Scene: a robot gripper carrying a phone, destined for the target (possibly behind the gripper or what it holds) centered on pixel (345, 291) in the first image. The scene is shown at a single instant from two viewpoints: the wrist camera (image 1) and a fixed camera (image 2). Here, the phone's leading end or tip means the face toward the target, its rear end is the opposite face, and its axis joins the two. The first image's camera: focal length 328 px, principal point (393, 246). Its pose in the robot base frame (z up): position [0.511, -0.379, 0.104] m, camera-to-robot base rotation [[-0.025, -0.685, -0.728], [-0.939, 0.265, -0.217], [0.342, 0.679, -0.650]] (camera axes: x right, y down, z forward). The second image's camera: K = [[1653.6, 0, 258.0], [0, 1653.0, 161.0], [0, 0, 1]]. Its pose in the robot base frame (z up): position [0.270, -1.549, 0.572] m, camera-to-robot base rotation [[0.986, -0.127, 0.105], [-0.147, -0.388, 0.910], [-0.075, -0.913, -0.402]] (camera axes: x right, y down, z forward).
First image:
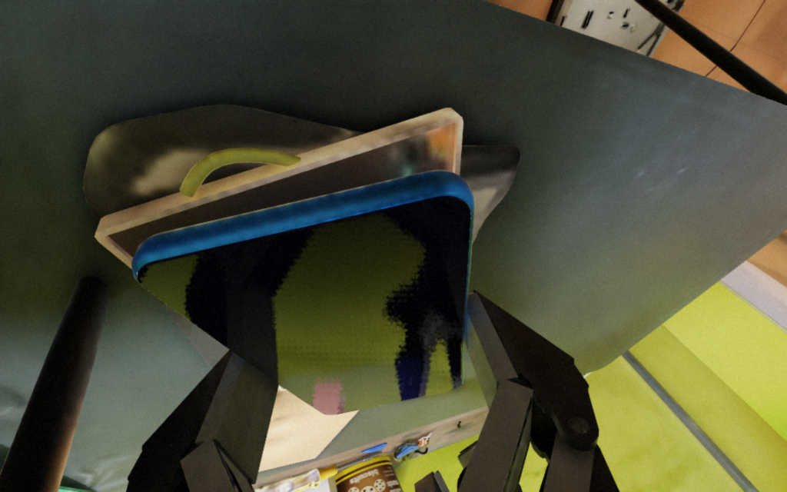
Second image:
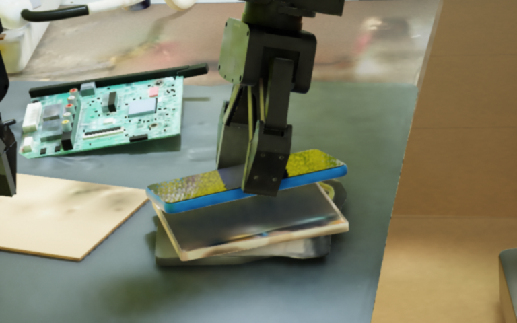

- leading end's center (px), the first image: (362, 333)
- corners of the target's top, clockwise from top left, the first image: (102, 233), (455, 119), (453, 317), (283, 387)
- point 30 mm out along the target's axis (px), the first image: (364, 352)
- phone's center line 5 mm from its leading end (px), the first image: (363, 345)
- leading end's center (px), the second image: (246, 186)
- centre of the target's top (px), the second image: (247, 211)
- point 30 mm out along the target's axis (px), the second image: (244, 176)
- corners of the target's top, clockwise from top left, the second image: (154, 199), (306, 171), (346, 224), (183, 254)
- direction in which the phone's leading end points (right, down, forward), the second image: [0.16, 0.96, 0.22]
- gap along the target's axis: 2.2 cm
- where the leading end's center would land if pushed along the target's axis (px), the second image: (248, 212)
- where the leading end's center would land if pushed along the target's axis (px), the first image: (348, 290)
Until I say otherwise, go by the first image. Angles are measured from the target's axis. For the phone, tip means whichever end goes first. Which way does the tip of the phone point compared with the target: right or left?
Right
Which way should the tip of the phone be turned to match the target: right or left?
Left
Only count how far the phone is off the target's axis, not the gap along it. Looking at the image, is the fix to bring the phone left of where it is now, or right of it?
The fix is to bring it left.
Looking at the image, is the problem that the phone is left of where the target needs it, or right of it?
It's right of it.
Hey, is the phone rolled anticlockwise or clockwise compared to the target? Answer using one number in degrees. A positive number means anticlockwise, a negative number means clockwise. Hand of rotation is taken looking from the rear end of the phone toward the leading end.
1
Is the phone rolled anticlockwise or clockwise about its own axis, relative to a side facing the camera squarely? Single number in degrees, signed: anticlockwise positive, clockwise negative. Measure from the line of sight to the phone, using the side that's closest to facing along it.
10
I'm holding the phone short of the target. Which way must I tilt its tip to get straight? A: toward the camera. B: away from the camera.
B
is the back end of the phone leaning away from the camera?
yes
